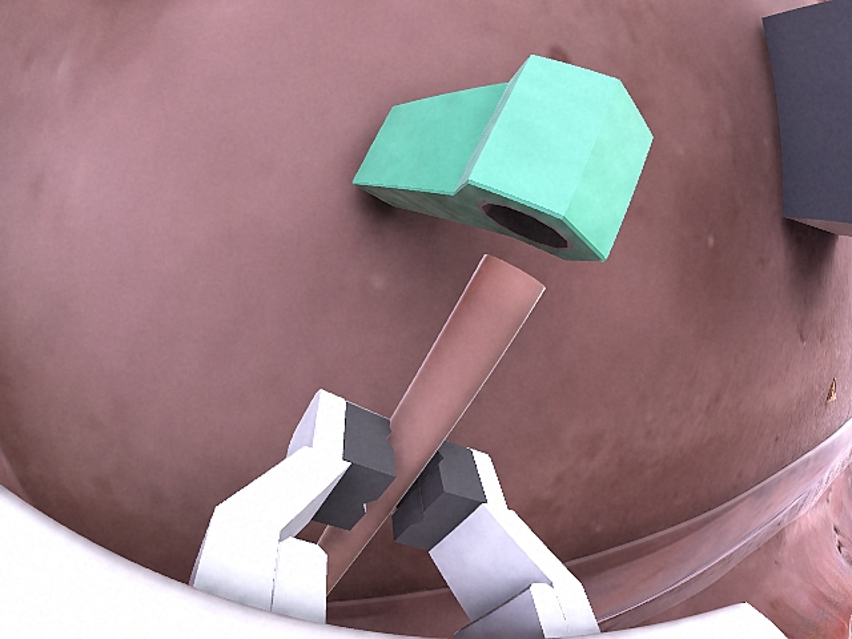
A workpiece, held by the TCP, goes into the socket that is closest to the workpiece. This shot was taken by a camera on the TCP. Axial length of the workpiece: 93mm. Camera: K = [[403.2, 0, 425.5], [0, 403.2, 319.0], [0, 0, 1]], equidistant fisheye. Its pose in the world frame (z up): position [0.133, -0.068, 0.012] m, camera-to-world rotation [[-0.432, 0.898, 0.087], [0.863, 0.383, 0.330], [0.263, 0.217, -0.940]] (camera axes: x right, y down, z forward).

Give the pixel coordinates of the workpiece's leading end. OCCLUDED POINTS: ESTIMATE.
(515, 271)
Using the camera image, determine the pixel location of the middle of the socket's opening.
(524, 226)
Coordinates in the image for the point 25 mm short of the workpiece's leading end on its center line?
(444, 395)
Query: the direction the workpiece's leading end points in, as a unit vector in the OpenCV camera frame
[0.48, -0.87, -0.11]
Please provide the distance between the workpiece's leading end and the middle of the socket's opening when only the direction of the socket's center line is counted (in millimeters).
8.5 mm
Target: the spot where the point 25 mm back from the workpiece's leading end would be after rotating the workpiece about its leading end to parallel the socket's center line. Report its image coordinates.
(451, 400)
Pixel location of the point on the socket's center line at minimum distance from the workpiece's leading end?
(504, 268)
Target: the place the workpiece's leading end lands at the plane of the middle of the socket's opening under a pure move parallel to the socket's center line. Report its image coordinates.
(535, 227)
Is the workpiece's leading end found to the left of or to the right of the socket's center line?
Right
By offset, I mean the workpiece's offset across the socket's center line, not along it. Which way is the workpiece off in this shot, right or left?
It's off to the right.
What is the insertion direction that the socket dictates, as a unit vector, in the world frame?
[-1.00, 0.00, 0.00]
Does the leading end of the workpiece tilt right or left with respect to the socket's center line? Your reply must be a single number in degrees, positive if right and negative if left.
3
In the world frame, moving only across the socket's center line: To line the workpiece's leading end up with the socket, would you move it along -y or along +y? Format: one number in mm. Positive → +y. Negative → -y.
-0.3
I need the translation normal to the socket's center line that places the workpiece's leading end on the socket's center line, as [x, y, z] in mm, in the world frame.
[0.0, -0.3, -3.5]
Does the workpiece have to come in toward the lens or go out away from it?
out
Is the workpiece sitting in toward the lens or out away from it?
in
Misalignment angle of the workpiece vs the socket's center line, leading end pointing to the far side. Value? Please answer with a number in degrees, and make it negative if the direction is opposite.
-1
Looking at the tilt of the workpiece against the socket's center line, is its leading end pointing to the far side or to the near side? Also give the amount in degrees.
Near side, 1°
